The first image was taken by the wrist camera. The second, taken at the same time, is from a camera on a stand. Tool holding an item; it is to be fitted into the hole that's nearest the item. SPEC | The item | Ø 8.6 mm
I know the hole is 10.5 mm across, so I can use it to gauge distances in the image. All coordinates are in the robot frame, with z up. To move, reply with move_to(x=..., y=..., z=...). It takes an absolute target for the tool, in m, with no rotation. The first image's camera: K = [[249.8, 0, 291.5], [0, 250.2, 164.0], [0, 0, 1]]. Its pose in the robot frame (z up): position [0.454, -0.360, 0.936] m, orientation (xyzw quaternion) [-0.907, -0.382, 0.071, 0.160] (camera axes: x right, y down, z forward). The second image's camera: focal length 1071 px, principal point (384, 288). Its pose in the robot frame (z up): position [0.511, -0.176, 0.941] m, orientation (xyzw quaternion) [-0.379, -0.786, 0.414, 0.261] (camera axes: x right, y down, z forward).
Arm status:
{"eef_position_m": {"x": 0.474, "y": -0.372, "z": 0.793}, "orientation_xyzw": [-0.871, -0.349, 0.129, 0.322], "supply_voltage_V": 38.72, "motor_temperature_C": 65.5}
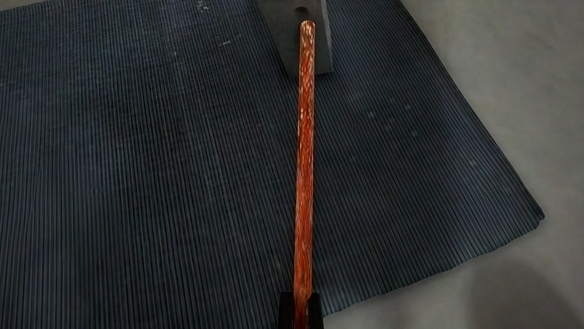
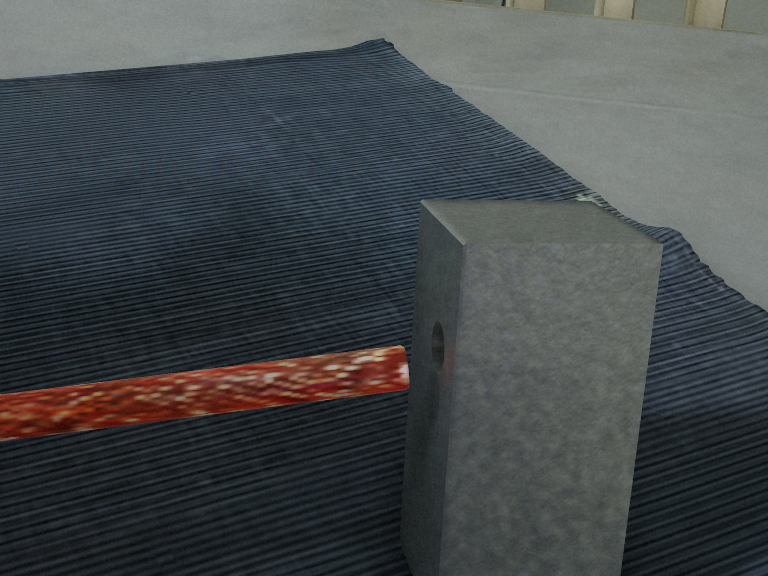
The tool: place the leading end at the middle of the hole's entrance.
move_to(x=0.466, y=-0.370, z=0.795)

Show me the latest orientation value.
[-0.871, -0.349, 0.129, 0.322]

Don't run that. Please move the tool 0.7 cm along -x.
move_to(x=0.467, y=-0.372, z=0.793)
